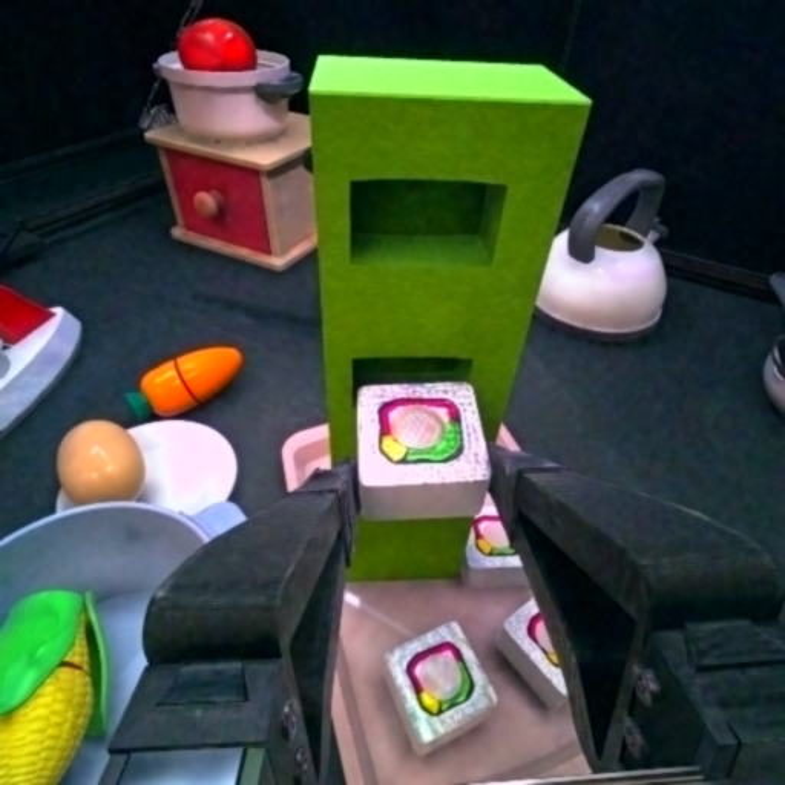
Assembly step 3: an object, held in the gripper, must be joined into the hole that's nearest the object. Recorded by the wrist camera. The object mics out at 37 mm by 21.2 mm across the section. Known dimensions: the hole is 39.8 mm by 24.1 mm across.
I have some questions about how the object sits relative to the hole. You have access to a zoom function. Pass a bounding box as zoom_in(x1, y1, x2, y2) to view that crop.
zoom_in(280, 300, 500, 520)
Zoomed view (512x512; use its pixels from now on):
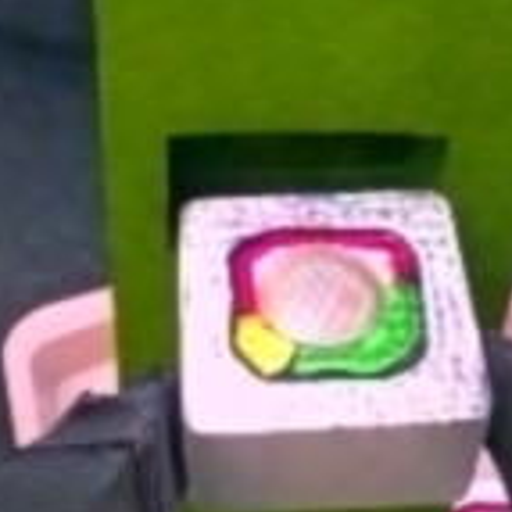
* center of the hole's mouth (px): (303, 196)
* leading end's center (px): (310, 240)
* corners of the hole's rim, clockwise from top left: (165, 131), (450, 131), (425, 253), (167, 255)
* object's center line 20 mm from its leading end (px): (323, 354)
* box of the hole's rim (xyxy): [165, 131, 450, 255]
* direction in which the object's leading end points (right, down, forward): [-0.06, -0.74, 0.67]
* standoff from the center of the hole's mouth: 6.1 mm
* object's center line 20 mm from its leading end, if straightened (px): (323, 346)
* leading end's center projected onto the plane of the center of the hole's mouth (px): (306, 212)
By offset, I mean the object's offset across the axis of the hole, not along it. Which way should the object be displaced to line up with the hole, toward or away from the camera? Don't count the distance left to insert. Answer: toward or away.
toward
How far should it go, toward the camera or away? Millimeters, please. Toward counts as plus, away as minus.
+3.3 mm
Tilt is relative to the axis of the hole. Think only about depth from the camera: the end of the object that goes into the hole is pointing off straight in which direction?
Toward the camera
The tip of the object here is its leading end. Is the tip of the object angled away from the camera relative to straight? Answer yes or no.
no
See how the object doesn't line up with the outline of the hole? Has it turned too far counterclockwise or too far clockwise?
counterclockwise
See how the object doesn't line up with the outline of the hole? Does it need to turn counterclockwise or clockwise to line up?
clockwise
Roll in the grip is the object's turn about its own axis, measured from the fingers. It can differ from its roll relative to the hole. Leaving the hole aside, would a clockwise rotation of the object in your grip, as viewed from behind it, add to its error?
Yes
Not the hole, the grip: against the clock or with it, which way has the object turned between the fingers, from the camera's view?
with
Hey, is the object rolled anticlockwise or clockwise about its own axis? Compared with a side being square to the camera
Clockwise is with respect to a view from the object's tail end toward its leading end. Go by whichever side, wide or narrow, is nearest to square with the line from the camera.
clockwise
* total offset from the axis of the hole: 3.3 mm
